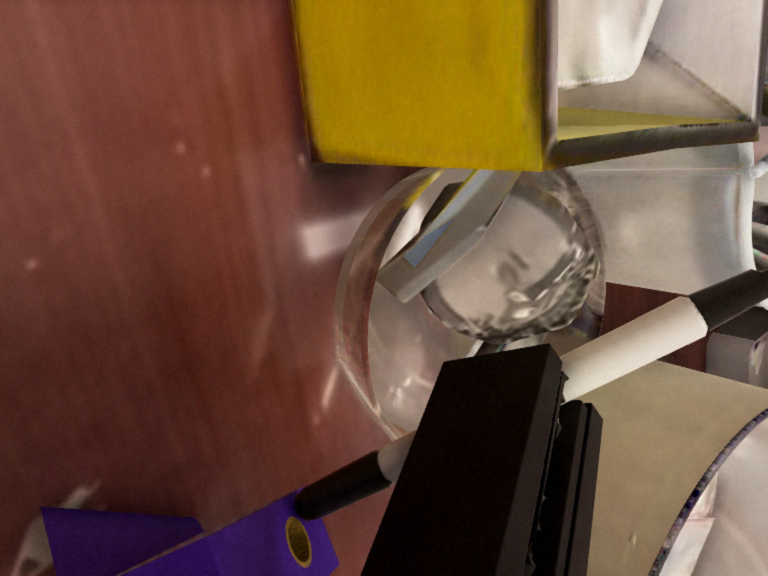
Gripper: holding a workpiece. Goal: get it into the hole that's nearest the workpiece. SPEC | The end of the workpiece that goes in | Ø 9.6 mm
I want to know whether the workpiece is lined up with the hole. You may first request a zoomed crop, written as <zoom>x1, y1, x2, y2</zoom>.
<zoom>250, 406, 420, 576</zoom>
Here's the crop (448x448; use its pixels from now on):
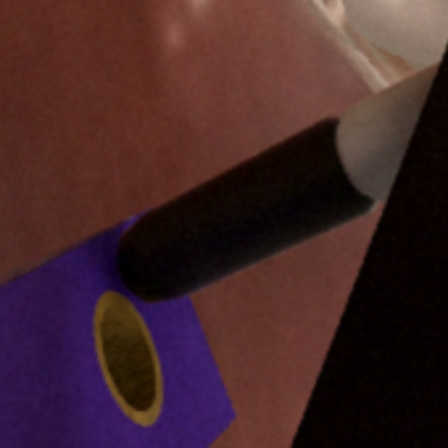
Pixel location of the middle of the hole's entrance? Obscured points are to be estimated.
[129, 357]
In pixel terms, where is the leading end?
[134, 269]
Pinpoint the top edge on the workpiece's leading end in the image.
[120, 231]
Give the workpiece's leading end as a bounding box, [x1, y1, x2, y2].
[109, 231, 159, 308]
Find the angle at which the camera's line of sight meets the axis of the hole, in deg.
65 degrees
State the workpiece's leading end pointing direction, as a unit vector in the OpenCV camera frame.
[-0.82, 0.49, 0.30]
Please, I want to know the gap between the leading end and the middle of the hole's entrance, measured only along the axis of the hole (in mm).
1.6 mm
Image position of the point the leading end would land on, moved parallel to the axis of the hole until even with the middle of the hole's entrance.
[121, 275]
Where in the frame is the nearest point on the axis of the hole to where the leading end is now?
[143, 350]
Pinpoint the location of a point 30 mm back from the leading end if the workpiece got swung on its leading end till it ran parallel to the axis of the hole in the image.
[394, 152]
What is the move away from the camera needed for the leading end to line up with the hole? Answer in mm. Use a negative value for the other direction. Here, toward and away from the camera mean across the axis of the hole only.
-4.6
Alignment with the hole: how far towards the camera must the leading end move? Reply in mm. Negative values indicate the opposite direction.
4.6
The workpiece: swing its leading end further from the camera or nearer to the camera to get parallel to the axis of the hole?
nearer
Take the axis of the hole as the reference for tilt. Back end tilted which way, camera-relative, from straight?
Toward the camera.
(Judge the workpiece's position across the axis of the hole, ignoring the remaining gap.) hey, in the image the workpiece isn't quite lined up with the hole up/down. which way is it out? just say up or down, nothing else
up
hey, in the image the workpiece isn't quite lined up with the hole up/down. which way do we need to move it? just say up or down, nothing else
down
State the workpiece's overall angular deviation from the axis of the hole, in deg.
10 degrees
